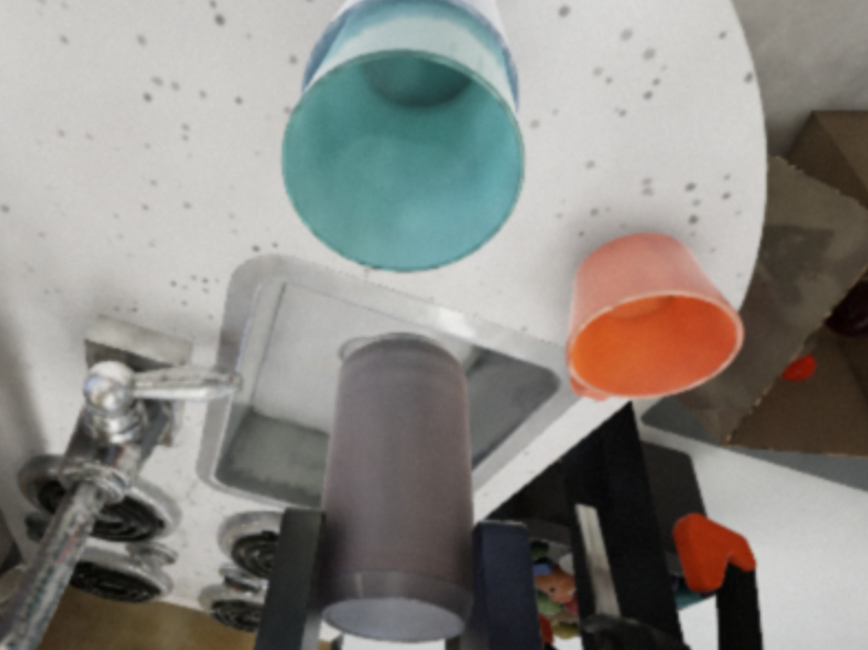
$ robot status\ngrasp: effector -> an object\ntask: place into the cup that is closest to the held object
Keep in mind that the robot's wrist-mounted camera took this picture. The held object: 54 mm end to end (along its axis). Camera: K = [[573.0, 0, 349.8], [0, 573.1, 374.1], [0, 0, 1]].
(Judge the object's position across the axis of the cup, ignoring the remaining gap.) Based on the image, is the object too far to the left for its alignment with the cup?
No

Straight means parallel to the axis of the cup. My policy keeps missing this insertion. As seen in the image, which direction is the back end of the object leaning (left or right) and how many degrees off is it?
Right, 4 degrees

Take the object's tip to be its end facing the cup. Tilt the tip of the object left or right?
Right

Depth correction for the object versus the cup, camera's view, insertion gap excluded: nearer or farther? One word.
nearer

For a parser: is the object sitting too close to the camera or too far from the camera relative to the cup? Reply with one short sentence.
It is too far from the camera.
